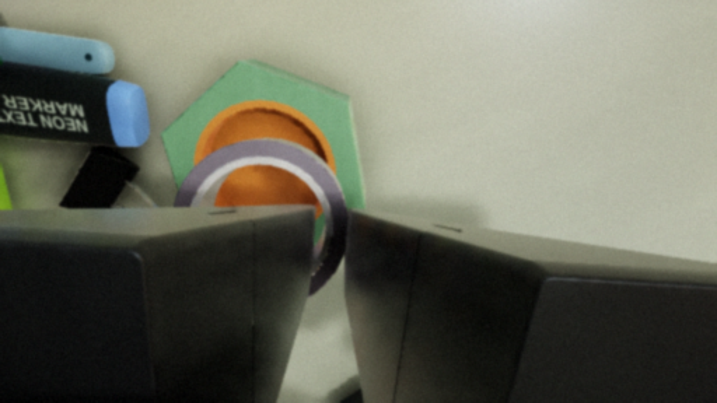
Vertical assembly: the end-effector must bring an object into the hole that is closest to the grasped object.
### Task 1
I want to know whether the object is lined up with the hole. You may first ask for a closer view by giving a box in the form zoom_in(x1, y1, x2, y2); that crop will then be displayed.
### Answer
zoom_in(150, 80, 440, 370)
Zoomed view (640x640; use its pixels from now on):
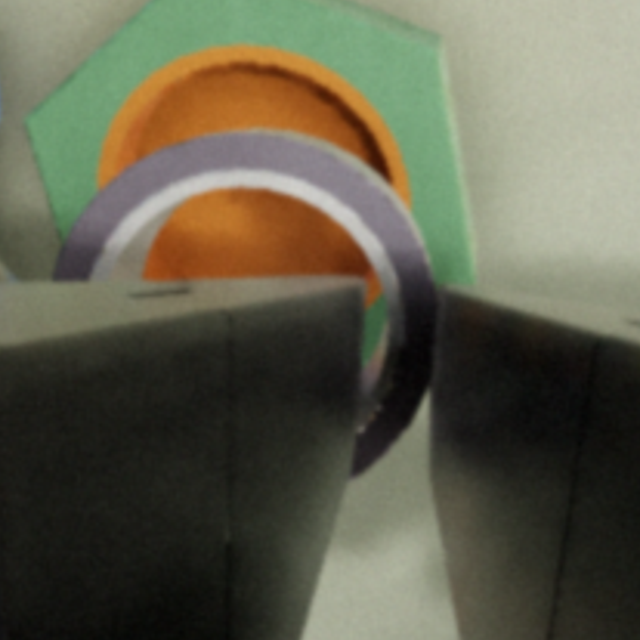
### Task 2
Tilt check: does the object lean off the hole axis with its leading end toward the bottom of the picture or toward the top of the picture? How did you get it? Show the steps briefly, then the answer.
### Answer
Leading end at x=266, y=296
10 mm back along its center line: x=253, y=316
If it were straight, that would be at x=245, y=332
The difference has a component of 15.8 px toward the top of the picture
At about 9.3 px/mm, that's 15.8 / 9.3 = 1.7 mm
Its tail end leans asin(1.7 / 10) = 10° that way, so its leading end points toward the bottom of the picture
Final answer: Down
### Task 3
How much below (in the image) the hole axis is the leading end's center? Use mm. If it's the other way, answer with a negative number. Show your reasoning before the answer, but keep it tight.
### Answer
Leading end at x=266, y=296, hole at x=254, y=204
Gap along the axis ≈ 37.5 mm
Pushed straight in, it lands at x=318, y=203
Its miss has a component of 1.4 px toward the top of the picture
Scale that way ≈ 6.64 px/mm
Offset = 1.4 / 6.64 = 0.2 mm
Final answer: -0.2
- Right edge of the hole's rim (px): x=394, y=205
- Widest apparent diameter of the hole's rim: 287 px
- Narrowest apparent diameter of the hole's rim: 263 px
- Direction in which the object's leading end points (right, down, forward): [-0.07, -0.17, 0.98]
